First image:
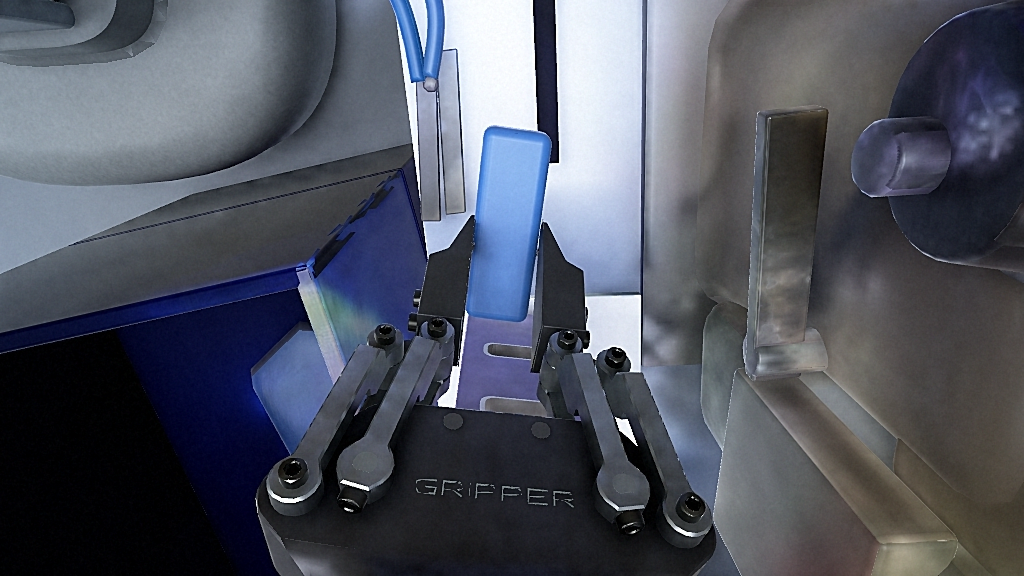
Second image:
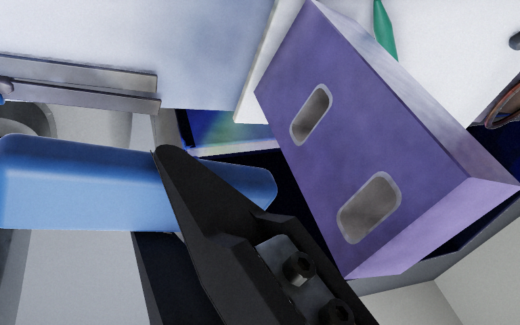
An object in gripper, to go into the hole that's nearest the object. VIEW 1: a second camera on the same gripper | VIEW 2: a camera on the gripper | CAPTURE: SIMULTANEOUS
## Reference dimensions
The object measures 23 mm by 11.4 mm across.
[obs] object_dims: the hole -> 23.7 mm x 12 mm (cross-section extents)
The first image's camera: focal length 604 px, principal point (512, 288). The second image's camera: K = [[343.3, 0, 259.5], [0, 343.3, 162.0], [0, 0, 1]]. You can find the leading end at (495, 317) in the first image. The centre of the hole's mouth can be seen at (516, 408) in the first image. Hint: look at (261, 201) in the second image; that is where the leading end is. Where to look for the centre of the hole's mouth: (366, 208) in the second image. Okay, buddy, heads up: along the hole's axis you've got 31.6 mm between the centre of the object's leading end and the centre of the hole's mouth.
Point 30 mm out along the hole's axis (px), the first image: (526, 335)
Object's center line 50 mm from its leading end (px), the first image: (512, 182)
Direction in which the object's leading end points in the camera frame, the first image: [-0.13, 0.94, 0.33]
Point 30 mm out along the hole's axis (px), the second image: (294, 204)
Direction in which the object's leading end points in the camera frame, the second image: [0.83, 0.13, 0.54]
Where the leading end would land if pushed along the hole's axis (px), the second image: (333, 206)
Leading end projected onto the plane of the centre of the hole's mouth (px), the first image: (486, 392)

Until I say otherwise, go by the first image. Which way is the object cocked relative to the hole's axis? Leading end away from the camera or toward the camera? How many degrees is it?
Toward, 1°

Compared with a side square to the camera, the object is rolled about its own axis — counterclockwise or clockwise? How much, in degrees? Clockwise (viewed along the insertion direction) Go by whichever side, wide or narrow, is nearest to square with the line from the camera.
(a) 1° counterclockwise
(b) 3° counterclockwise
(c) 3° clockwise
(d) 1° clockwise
b

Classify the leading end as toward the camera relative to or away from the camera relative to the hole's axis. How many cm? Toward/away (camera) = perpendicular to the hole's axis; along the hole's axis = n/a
Away, 0.86 cm

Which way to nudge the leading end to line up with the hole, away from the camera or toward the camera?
Toward

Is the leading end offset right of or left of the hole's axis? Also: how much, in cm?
Left, 1.19 cm

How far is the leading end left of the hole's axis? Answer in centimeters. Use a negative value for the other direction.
1.19

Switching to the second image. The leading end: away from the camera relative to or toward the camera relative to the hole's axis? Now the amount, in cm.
Away, 1.47 cm

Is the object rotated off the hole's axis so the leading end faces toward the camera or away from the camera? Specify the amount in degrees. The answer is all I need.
0°
